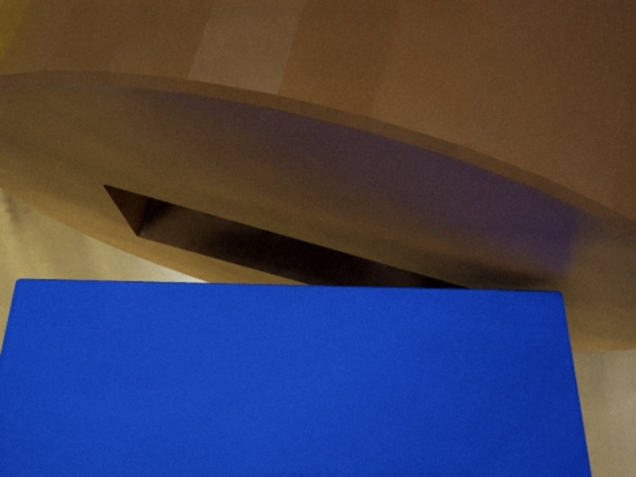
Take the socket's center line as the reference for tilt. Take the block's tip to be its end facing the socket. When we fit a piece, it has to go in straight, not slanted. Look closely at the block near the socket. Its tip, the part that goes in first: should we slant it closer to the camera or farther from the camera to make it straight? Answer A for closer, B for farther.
A

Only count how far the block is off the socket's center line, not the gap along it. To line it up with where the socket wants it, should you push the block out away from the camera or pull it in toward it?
Push out

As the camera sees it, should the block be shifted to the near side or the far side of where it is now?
the far side

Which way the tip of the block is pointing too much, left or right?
It points too much to the left.

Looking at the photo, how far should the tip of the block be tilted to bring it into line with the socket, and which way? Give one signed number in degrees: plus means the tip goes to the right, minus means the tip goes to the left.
13°
